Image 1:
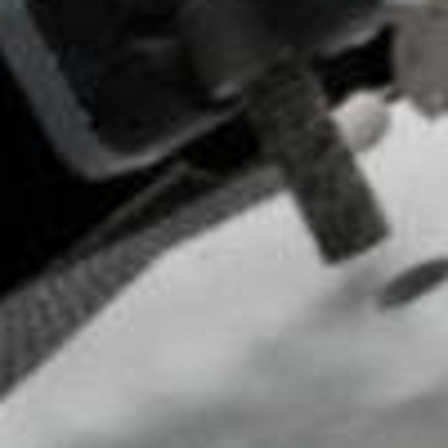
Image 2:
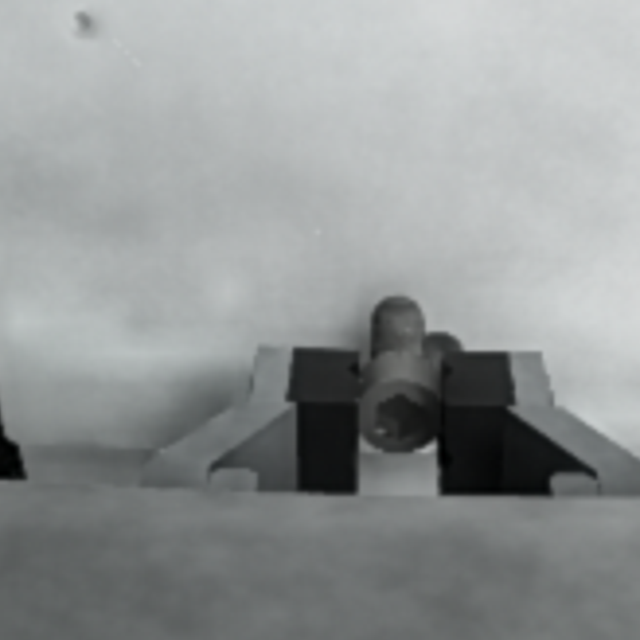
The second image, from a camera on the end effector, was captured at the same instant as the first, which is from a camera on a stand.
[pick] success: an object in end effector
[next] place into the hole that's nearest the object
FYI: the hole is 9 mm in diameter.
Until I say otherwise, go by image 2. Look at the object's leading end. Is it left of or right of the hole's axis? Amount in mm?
6 mm left
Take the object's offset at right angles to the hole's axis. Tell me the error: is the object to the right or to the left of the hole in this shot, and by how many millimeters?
To the left, 6 millimeters
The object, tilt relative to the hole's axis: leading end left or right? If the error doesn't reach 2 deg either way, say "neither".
neither
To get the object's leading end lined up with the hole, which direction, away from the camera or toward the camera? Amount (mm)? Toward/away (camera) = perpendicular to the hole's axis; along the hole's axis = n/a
10 mm away
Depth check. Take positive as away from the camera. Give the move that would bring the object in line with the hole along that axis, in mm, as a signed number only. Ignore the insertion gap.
+10
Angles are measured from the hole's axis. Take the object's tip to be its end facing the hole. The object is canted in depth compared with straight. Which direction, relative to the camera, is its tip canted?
Away from the camera
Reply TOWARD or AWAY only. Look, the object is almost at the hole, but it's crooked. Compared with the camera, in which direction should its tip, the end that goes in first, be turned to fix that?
TOWARD
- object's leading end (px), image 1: (359, 250)
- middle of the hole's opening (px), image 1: (410, 283)
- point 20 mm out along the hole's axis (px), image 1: (302, 86)
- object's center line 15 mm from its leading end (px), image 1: (293, 117)
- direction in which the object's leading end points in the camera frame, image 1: [0.46, 0.88, 0.12]
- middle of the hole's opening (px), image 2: (436, 354)
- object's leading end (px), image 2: (398, 318)
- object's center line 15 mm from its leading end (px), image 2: (398, 368)
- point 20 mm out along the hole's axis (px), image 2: (442, 438)
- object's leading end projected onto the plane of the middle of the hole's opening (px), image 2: (397, 309)
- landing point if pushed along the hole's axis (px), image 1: (370, 269)
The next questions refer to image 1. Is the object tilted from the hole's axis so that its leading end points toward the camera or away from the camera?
toward
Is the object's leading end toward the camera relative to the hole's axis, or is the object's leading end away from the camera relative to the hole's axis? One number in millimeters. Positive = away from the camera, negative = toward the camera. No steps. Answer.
11
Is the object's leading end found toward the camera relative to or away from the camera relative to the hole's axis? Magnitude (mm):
11 mm away
